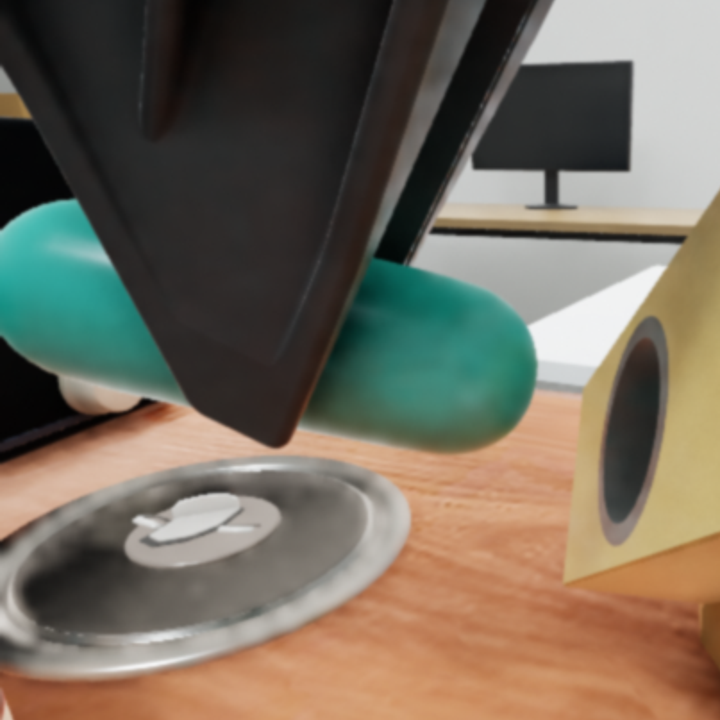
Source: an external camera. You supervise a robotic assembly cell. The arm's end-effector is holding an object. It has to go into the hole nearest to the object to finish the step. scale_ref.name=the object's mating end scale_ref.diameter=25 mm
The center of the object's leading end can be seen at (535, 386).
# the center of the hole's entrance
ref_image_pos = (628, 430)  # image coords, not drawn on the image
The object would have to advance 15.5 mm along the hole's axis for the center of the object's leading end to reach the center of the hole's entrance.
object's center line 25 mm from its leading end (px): (360, 349)
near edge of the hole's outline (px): (655, 436)
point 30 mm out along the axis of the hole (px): (429, 396)
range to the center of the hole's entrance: 10.4 cm
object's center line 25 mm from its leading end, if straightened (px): (355, 355)
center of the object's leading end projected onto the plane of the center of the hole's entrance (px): (638, 404)

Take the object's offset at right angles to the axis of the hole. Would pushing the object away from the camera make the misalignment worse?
No

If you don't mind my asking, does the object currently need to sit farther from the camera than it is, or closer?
farther

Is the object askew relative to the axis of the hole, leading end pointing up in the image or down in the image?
down

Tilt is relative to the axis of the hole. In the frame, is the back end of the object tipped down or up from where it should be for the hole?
up

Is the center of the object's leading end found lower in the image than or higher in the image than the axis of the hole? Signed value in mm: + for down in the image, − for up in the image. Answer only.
-4.0

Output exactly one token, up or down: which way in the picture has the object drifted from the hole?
up

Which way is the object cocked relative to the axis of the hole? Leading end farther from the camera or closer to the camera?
closer

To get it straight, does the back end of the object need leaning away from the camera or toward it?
Toward the camera
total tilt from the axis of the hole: 6°
